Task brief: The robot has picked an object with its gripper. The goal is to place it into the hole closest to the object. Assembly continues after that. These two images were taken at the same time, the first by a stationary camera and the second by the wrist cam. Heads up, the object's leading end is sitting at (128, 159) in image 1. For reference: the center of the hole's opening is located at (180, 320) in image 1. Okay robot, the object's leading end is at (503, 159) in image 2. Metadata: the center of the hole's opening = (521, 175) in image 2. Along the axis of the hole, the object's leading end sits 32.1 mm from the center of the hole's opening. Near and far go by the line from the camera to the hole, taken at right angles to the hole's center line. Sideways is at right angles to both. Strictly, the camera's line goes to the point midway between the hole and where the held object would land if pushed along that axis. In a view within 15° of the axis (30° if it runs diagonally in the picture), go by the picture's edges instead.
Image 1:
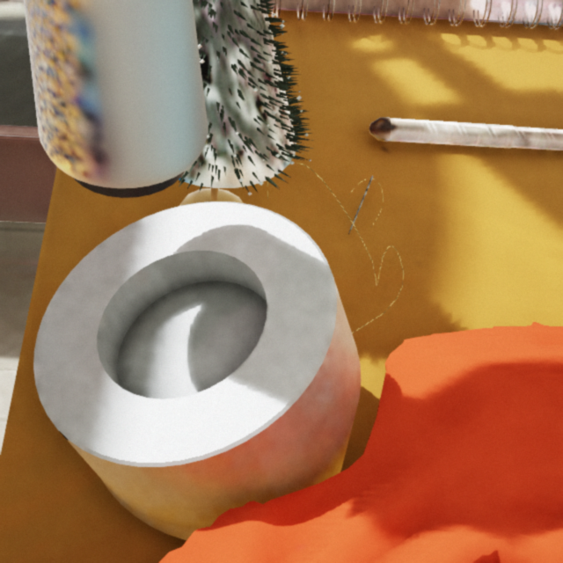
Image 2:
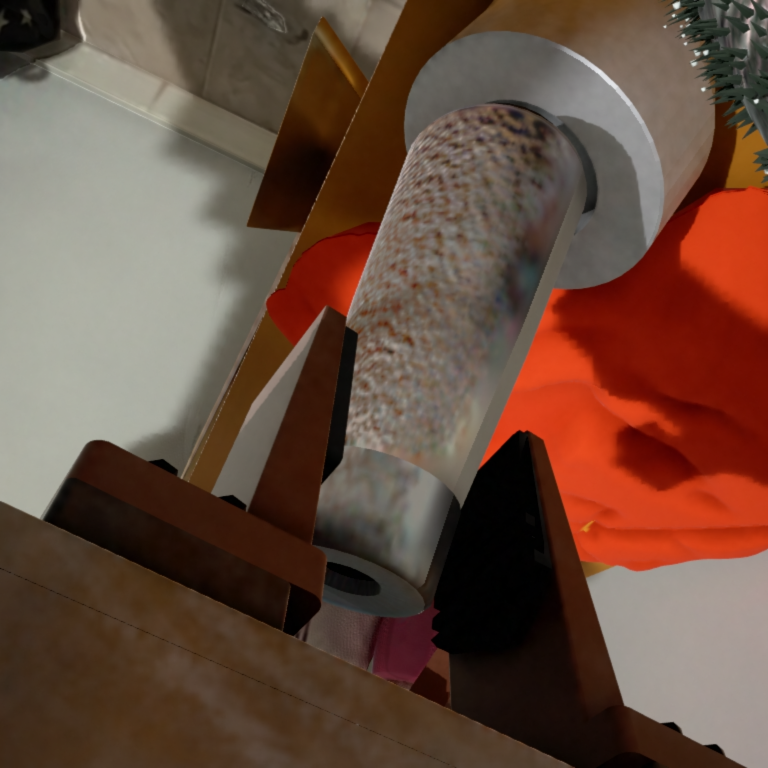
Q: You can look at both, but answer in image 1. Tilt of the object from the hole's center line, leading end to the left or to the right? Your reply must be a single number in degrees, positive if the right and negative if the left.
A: -17
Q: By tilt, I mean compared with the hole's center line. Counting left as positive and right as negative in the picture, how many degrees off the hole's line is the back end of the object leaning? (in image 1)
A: -17°
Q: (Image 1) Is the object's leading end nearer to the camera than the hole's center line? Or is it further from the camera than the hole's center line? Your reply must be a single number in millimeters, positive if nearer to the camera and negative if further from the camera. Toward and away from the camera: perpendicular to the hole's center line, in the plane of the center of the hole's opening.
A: -30
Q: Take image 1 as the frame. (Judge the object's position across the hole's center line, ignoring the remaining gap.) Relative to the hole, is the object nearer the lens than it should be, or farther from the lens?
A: Farther
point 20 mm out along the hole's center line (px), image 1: (155, 276)
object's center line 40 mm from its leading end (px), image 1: (113, 26)
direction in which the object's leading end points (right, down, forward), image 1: [-0.03, 0.69, 0.72]
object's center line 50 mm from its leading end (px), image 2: (447, 311)
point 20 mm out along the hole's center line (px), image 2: (487, 213)
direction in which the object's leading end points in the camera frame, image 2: [0.32, -0.78, 0.54]
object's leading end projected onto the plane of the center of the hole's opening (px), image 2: (565, 93)
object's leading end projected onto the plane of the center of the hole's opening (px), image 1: (167, 235)
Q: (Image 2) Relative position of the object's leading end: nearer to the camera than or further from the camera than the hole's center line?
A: nearer
